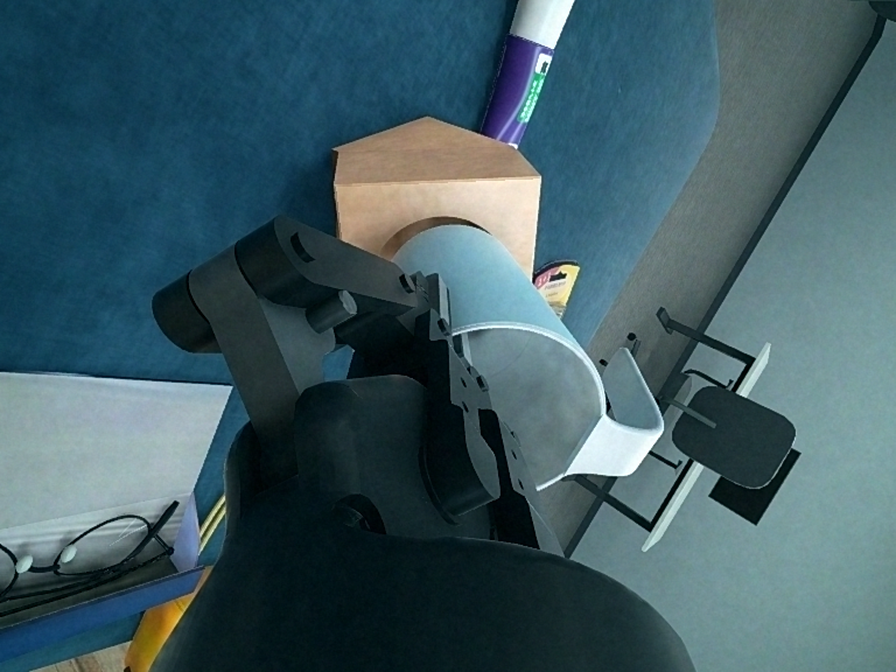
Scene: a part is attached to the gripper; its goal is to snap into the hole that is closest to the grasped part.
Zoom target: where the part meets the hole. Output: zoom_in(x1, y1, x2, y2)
zoom_in(310, 120, 600, 410)
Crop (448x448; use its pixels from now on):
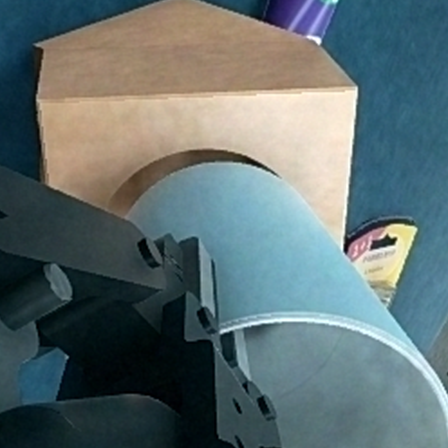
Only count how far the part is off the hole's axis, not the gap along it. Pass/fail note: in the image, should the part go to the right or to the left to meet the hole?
To the left
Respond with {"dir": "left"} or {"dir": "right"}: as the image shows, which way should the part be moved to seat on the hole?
{"dir": "left"}
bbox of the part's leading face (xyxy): [114, 160, 317, 343]
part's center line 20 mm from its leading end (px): [225, 288]
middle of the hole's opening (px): [202, 251]
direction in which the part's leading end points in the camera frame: [-0.12, -0.53, 0.84]
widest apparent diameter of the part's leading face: 204 px
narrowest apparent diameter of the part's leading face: 180 px
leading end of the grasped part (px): [217, 257]
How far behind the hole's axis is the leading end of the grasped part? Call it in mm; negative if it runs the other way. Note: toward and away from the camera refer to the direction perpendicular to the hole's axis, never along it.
-3.5
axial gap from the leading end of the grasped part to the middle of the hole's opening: 13.5 mm
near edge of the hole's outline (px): [175, 153]
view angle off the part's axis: 28 deg
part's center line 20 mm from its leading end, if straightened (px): [226, 288]
